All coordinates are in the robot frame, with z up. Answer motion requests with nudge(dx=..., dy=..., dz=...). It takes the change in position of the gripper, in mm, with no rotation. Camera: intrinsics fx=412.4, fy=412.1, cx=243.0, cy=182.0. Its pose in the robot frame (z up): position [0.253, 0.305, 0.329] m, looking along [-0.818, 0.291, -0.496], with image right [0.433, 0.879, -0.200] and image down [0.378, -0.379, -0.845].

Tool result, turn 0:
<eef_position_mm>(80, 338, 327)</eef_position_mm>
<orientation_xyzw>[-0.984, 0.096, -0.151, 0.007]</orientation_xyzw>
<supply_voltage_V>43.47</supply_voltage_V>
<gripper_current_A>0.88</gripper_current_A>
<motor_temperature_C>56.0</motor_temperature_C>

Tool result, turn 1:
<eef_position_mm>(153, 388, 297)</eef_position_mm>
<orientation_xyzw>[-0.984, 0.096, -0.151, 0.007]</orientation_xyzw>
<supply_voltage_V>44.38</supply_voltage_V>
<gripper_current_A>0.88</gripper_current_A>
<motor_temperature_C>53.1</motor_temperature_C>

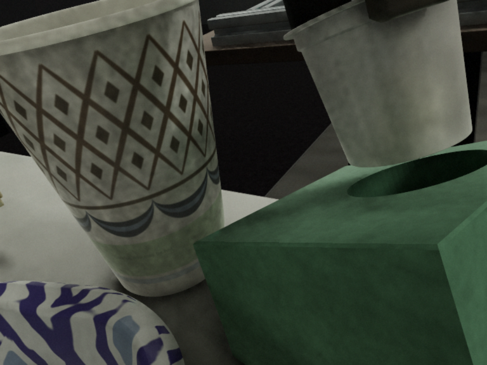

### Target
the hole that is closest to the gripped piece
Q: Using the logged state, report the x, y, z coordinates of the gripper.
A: (153, 388, 297)

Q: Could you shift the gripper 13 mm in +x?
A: nudge(dx=13, dy=0, dz=0)
